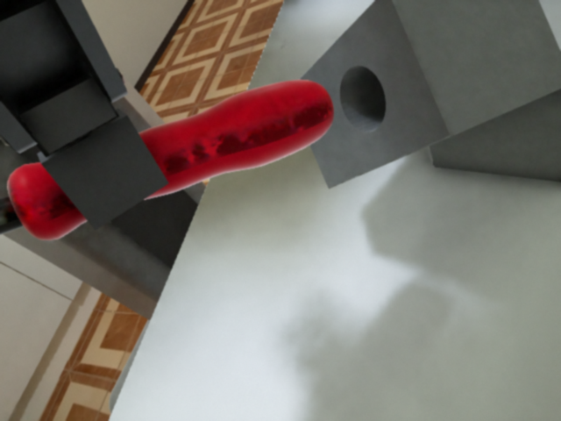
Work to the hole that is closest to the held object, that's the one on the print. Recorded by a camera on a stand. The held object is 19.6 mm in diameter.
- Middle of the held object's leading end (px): x=324, y=104
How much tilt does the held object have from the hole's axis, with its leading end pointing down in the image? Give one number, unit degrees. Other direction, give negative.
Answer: -0.9
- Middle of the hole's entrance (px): x=361, y=99
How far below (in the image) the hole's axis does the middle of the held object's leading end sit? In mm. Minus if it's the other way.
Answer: -2.0
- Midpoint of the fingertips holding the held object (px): x=123, y=193
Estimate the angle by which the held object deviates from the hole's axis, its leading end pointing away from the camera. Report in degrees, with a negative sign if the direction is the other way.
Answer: -1.1
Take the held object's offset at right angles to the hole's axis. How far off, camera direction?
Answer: 1.8 mm too close to the camera.
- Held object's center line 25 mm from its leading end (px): x=248, y=130
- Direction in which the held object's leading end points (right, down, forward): [0.83, -0.37, 0.41]
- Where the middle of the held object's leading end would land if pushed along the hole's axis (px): x=363, y=92
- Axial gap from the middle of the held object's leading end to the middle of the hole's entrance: 15.2 mm
